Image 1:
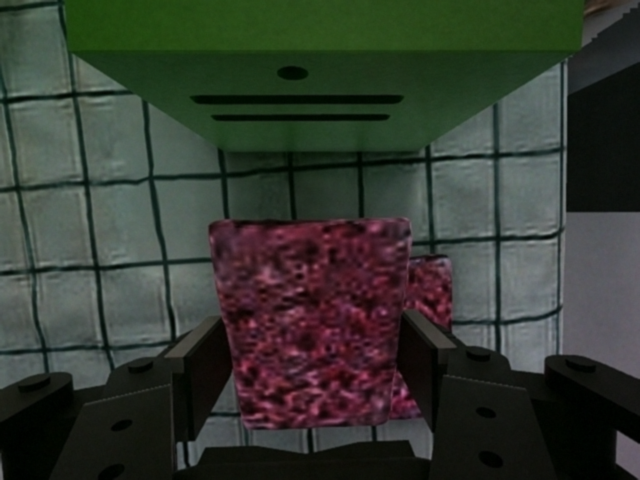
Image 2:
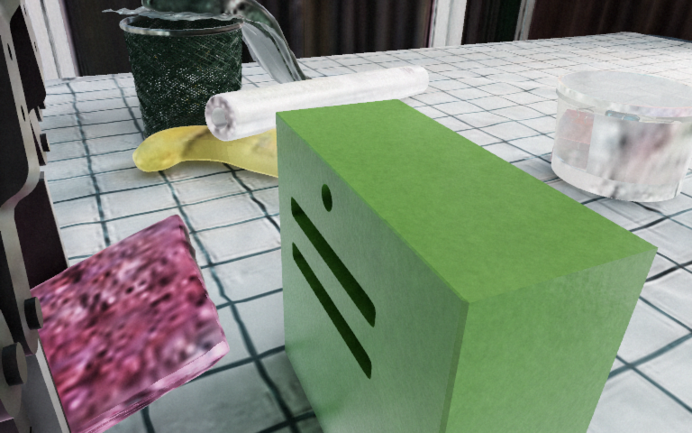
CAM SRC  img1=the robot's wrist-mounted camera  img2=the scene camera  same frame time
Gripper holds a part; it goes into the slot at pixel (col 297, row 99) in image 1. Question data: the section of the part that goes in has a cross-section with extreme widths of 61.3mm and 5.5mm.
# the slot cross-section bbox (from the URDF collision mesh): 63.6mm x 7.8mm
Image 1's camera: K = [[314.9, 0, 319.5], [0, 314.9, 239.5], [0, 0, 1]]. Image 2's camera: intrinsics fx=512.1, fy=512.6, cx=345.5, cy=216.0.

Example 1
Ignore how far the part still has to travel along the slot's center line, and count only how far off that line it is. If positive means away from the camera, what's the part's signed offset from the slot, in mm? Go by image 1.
-6 mm

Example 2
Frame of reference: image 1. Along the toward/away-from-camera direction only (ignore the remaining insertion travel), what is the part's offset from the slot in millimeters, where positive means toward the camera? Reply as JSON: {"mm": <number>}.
{"mm": 6}

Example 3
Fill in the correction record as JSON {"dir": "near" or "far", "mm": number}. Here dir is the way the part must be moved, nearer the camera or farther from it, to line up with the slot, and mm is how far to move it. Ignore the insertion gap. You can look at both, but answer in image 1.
{"dir": "far", "mm": 6}

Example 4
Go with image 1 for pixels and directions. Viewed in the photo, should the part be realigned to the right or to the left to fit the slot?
Left

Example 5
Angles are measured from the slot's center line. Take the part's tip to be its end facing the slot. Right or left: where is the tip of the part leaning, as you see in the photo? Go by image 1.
left

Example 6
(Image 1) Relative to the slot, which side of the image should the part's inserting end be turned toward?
Right

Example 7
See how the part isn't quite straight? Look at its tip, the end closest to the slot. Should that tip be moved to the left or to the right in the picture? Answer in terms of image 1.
Right

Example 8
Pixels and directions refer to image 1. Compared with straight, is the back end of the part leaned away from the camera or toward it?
Away from the camera

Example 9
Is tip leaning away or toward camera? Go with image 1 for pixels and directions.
toward
